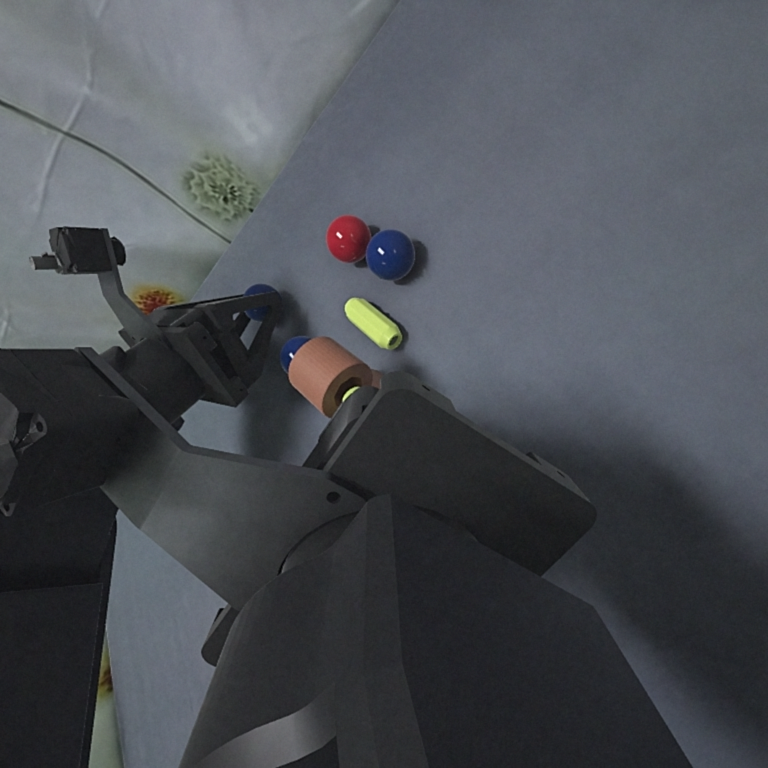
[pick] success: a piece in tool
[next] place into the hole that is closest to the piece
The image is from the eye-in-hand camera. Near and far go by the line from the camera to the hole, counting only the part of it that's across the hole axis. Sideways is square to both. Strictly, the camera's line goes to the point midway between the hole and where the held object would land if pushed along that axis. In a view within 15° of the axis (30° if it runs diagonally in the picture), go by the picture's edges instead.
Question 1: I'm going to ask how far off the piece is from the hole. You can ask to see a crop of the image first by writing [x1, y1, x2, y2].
[310, 340, 410, 440]
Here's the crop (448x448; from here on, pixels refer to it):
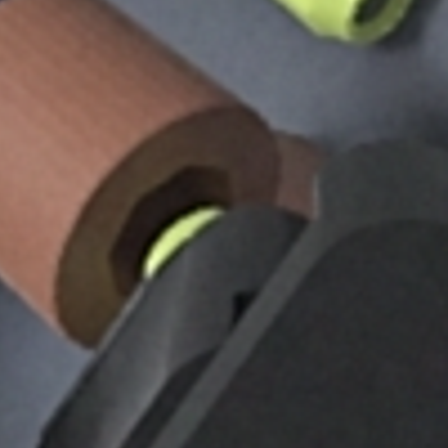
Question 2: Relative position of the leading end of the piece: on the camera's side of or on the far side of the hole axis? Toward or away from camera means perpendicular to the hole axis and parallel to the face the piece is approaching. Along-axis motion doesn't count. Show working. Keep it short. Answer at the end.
Leading end at (191, 252), hole at (173, 233)
Gap along the axis ≈ 5.1 mm
Pushed straight in, it lands at (165, 230)
Its miss has a component of 7.5 px towards the camera
Scale that way ≈ 4.5 px/mm
Offset = 7.5 / 4.5 = 1.7 mm
=> Camera's side
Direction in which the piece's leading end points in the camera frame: [-0.59, -0.59, 0.54]
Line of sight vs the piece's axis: 55 deg
